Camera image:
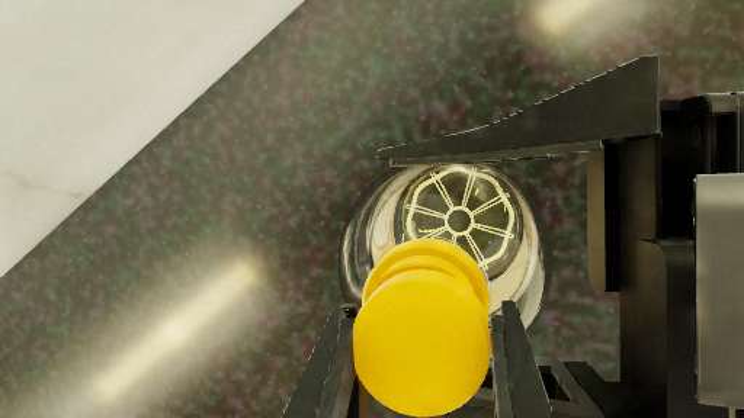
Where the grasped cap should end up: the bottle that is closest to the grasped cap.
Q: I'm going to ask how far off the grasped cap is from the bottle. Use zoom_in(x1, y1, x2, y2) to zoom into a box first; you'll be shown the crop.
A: zoom_in(290, 148, 560, 418)
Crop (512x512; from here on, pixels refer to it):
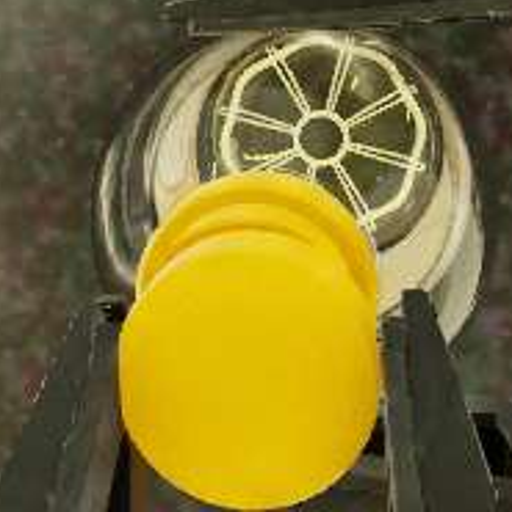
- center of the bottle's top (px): (245, 321)
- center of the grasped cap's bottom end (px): (253, 352)
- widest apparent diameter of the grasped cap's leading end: 251 px
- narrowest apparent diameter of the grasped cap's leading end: 239 px
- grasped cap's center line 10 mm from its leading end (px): (245, 375)
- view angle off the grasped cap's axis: 15°
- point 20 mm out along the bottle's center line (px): (226, 368)
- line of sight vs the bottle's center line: 15°
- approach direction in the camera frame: [0.18, -0.05, 0.98]

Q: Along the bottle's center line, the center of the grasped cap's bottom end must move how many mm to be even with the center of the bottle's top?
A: Unclear when looking along the axis: roughly 0 to 14 mm. A side view would help.
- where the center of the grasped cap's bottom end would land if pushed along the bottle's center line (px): (255, 348)

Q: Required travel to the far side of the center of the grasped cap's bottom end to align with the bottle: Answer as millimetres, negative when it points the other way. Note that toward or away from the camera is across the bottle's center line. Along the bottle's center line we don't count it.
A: -2.7

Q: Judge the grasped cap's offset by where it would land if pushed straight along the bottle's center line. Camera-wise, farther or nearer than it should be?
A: Farther
